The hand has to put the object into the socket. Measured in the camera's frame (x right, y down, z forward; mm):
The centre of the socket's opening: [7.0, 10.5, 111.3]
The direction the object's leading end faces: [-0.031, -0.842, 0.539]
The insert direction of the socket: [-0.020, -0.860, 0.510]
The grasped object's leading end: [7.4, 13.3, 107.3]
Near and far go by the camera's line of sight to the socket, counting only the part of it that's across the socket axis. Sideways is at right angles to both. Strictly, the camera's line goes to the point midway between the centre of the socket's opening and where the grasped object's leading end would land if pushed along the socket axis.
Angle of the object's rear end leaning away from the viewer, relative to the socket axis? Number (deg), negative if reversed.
-2

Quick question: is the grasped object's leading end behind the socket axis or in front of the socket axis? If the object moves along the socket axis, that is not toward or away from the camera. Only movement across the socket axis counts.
in front

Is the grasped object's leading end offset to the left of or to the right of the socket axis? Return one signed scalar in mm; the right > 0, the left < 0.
0

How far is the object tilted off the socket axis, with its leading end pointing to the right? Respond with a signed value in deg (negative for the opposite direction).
-1
